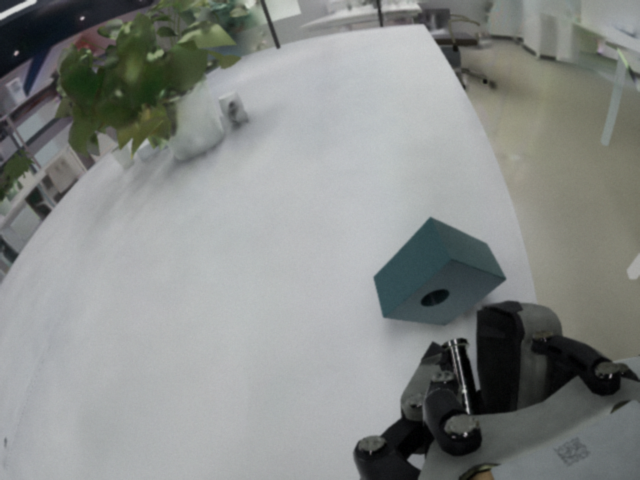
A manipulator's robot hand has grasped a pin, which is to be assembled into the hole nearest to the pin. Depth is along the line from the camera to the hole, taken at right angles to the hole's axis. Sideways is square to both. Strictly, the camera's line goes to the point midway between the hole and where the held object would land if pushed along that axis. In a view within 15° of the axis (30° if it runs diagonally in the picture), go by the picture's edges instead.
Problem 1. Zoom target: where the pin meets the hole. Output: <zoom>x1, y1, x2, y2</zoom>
<zoom>350, 250, 560, 460</zoom>
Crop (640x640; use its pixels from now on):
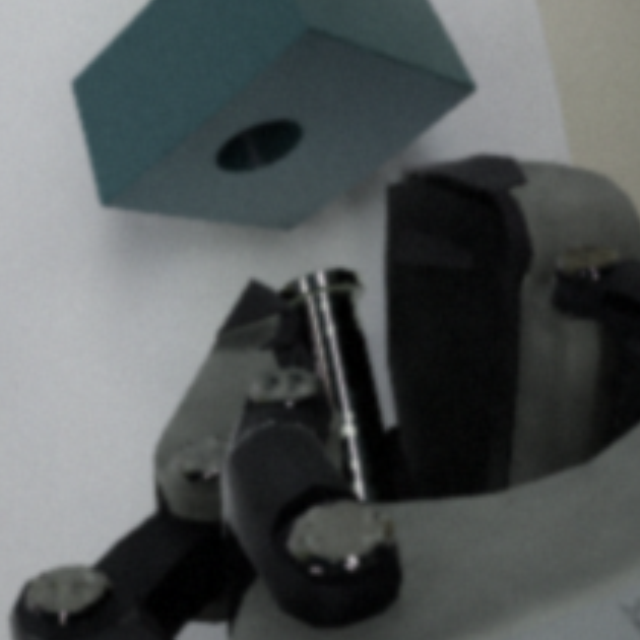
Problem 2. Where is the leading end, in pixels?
(317, 287)
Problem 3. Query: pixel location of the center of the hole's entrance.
(259, 147)
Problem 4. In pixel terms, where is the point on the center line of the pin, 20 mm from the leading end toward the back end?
(340, 400)
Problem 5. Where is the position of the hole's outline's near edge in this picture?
(251, 126)
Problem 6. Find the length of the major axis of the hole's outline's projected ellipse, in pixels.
93
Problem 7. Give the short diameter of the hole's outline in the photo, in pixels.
42
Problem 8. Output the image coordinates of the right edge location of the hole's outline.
(302, 129)
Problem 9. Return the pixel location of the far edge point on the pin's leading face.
(321, 301)
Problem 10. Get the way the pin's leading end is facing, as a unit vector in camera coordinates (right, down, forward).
[0.01, -0.72, 0.69]
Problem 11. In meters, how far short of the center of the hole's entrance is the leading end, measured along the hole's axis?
0.033 m
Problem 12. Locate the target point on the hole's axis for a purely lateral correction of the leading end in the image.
(312, 302)
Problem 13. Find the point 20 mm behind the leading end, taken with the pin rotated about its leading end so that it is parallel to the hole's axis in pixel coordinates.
(351, 397)
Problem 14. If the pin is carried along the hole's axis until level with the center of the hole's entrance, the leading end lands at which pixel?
(261, 127)
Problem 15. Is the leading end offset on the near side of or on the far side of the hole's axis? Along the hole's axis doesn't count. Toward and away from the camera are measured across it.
near side
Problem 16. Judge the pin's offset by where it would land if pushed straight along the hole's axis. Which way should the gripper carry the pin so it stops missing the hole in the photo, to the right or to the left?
It should carry it to the left.
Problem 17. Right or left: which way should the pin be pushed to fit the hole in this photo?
It should be pushed to the left.
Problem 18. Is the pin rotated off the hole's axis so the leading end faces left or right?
right
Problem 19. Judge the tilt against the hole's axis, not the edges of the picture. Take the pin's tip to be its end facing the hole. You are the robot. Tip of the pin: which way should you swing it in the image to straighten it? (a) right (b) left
b
